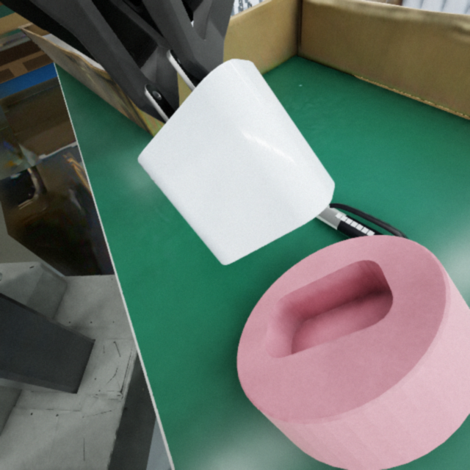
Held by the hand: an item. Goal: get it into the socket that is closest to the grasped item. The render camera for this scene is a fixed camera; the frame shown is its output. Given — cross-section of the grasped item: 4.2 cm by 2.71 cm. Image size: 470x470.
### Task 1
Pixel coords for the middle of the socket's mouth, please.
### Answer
[320, 306]

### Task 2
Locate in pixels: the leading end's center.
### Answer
[276, 226]

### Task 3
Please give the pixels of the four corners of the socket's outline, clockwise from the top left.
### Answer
[271, 301], [374, 252], [402, 315], [262, 364]

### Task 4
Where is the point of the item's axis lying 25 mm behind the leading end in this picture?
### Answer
[228, 163]

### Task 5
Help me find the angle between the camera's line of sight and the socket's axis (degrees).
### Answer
54.1°

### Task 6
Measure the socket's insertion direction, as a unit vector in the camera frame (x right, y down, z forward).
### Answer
[0.63, 0.74, 0.24]

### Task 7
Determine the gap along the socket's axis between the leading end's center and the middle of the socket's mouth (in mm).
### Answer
34.2 mm

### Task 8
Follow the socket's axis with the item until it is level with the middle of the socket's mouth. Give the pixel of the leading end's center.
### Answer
[333, 298]

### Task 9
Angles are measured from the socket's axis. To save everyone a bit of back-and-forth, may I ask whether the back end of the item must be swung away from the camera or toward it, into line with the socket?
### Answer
Toward

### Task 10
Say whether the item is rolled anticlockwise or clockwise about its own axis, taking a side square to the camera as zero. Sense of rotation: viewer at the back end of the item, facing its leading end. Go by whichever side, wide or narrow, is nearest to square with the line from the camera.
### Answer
clockwise

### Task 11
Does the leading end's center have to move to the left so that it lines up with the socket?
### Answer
yes

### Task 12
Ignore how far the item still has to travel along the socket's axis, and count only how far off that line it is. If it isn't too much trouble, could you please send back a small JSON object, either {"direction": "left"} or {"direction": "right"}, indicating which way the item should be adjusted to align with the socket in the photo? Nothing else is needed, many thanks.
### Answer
{"direction": "left"}

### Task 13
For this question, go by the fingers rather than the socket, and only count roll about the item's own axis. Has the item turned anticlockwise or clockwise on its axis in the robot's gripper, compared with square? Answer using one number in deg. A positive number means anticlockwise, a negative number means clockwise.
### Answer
-8.1

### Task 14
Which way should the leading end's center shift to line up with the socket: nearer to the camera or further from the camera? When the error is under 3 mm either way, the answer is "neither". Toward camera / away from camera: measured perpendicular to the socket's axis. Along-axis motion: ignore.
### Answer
neither

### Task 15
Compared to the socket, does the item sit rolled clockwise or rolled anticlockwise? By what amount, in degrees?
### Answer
clockwise, 8.7°

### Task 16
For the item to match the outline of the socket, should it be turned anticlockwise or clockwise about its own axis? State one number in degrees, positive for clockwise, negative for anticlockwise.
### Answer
-8.7

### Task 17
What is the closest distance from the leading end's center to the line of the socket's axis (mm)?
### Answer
5.5 mm
